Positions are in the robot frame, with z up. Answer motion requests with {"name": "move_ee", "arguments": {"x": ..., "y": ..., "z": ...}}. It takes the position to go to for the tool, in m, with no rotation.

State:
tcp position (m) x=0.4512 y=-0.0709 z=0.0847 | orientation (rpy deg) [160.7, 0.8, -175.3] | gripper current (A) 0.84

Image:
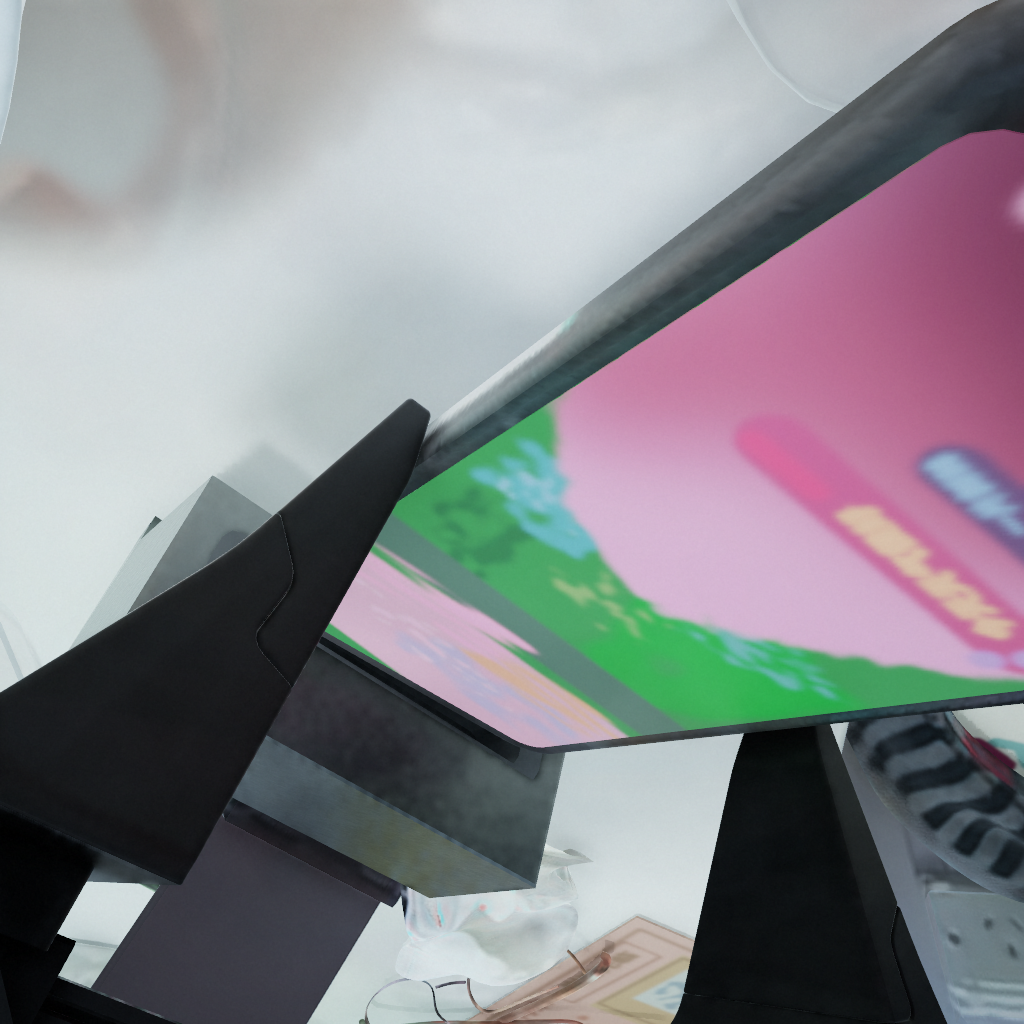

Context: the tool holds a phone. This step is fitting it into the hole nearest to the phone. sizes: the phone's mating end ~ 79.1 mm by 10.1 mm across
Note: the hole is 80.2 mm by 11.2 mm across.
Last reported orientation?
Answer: [160.7, 0.8, -175.3]
